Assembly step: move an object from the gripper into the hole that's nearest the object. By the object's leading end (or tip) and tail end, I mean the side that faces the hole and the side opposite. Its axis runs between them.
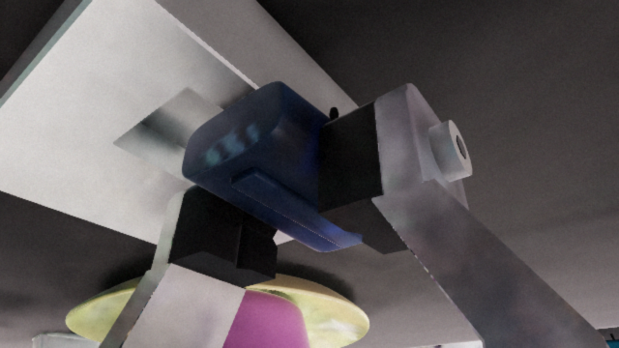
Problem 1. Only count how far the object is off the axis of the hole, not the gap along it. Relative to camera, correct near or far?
Far

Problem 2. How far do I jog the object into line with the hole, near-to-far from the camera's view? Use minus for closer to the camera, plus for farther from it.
+9.4 mm

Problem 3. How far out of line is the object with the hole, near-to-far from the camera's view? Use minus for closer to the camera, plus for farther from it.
-9.4 mm

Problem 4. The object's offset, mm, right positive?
15.6 mm
